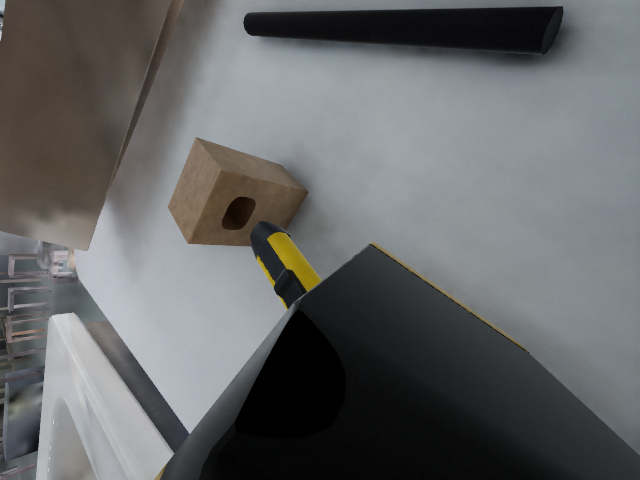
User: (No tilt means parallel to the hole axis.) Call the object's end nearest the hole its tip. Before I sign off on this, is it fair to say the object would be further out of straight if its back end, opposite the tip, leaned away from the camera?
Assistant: No

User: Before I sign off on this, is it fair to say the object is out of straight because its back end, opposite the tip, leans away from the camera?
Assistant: No

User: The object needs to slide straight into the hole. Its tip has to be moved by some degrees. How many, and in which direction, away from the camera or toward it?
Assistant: 2 degrees, toward the camera.

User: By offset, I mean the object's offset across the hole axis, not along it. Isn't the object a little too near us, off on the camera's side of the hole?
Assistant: No

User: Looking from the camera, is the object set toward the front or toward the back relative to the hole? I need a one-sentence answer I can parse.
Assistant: It is set toward the back.

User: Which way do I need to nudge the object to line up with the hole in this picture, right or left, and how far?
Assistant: Left, 3.0 mm

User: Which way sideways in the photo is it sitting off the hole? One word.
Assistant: right

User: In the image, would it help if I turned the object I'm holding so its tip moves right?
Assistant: No

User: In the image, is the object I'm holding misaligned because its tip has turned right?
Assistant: Yes
